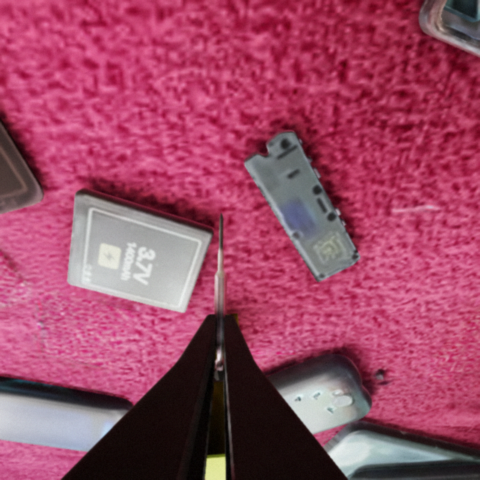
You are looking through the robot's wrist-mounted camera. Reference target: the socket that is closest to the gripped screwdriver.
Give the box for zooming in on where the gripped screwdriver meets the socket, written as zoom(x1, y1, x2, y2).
zoom(170, 290, 280, 400)
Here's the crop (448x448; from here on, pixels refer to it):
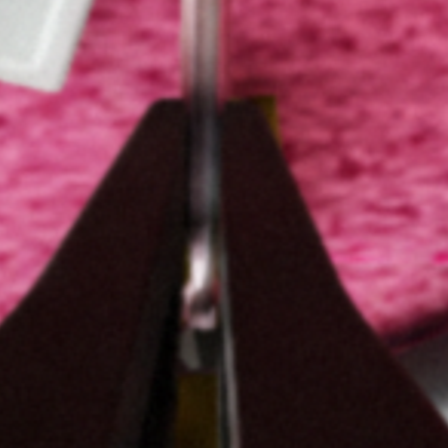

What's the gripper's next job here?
Swing the gripped screwdriver's rear end 10° left and 13° toward the camera, pivoting on its leading end. Then slide it straight in.
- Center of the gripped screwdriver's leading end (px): (203,318)
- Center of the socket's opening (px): (204,344)
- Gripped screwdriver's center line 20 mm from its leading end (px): (204,134)
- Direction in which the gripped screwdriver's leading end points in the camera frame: [-0.02, 0.97, 0.24]
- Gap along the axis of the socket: 3.2 mm
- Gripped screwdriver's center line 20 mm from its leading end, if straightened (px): (174,173)
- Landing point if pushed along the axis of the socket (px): (207,339)
